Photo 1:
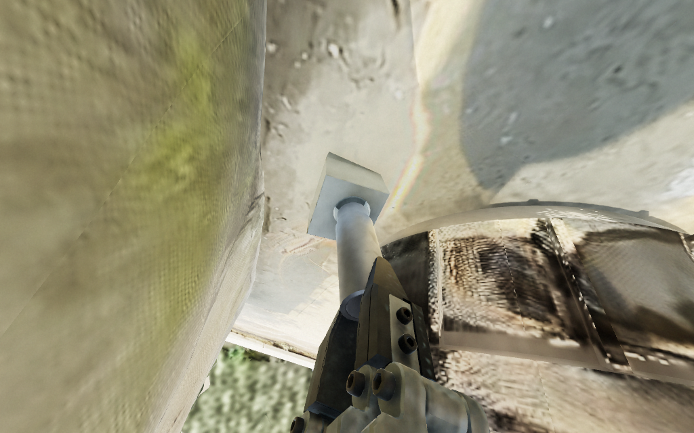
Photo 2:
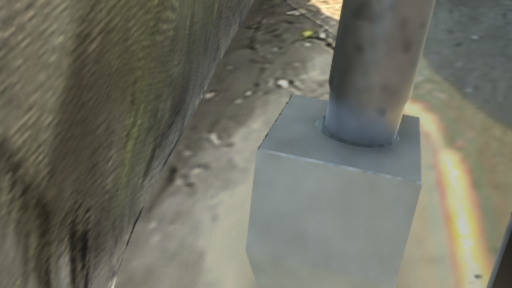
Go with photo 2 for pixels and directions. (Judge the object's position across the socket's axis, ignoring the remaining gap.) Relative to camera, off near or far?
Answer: Near
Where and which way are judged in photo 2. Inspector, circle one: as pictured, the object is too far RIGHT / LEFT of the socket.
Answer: Right
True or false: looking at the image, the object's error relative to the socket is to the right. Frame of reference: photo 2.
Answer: True
